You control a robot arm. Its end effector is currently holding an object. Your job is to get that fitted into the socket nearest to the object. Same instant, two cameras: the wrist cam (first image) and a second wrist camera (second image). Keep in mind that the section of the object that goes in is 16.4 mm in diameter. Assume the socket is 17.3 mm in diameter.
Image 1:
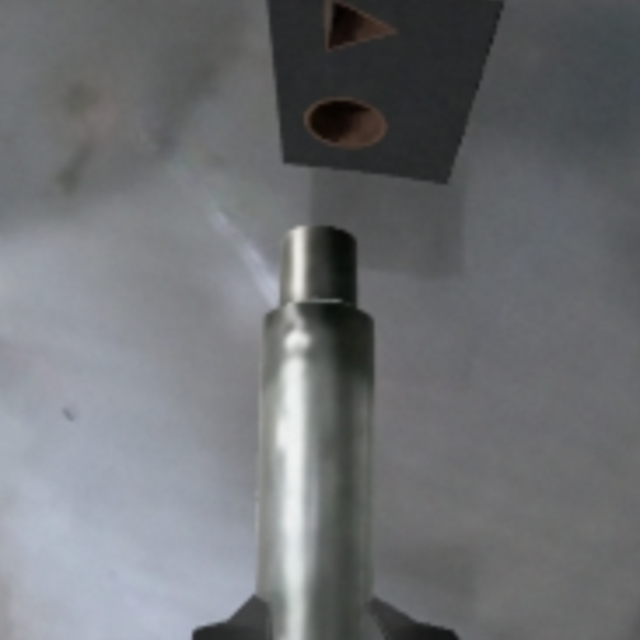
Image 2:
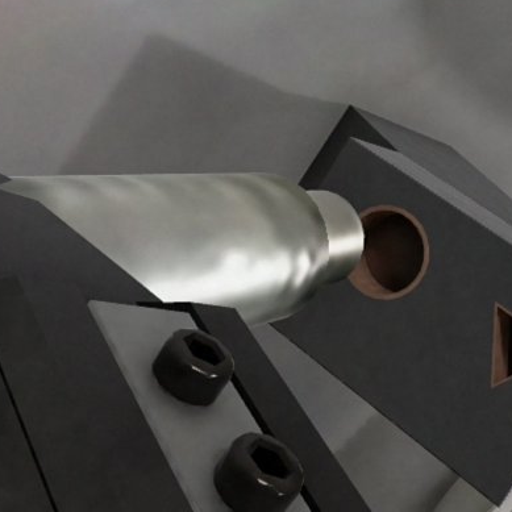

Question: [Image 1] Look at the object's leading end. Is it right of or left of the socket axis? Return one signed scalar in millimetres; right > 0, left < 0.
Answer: -2.3
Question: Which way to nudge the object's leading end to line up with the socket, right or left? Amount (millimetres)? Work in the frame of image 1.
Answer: 2.3 mm right
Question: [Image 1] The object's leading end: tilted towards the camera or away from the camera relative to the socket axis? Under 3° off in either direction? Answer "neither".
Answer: neither
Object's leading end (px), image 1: (318, 244)
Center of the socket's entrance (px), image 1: (345, 123)
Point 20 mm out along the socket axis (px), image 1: (336, 188)
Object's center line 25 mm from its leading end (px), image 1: (318, 350)
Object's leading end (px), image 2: (320, 238)
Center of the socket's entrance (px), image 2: (384, 251)
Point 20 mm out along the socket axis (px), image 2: (347, 250)
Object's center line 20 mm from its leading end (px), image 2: (260, 246)
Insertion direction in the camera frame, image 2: [0.39, 0.13, 0.91]
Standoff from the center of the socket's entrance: 35.4 mm
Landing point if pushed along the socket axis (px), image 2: (389, 242)
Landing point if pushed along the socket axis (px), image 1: (335, 123)
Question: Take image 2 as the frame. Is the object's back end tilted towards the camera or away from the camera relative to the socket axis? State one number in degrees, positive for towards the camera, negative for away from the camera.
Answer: -4
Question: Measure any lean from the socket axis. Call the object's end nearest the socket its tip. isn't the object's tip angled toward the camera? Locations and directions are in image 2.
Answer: yes
